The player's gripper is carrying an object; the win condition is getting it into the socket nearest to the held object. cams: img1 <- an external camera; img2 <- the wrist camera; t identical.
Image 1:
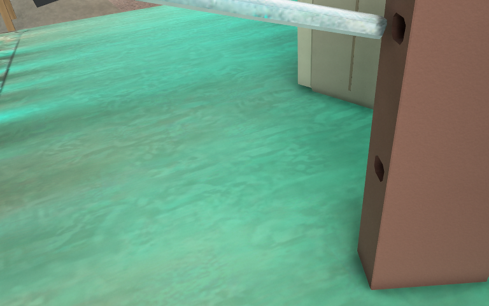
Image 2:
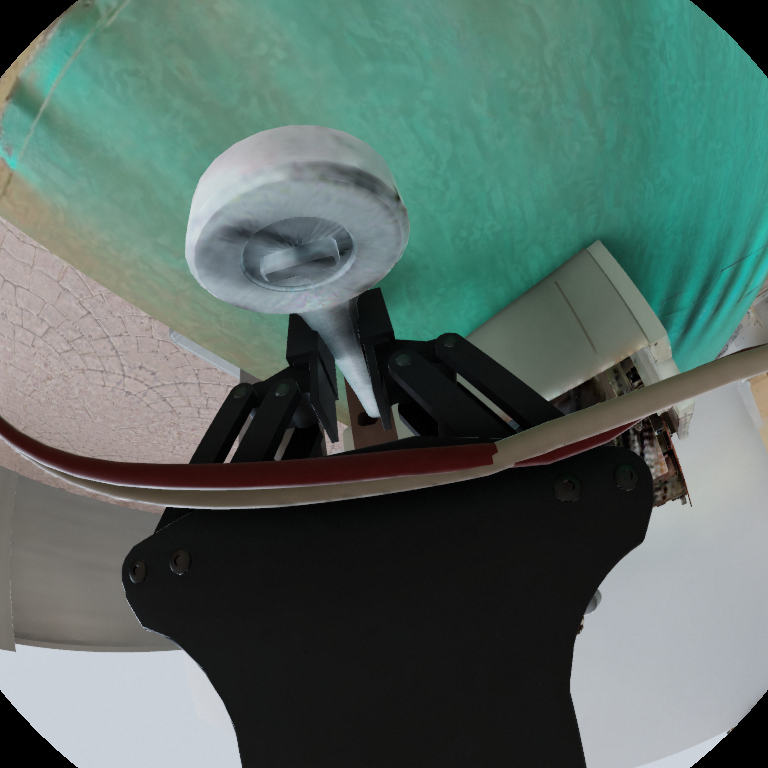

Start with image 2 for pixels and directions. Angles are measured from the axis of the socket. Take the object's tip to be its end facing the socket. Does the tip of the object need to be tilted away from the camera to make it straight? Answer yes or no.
no

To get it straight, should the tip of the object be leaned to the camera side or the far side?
Lean it 14° to the camera side.

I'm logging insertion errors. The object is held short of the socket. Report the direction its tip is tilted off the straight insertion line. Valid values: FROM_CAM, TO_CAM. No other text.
FROM_CAM

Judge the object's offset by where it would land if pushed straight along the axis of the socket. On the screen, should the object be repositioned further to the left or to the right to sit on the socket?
It should be repositioned further to the left.
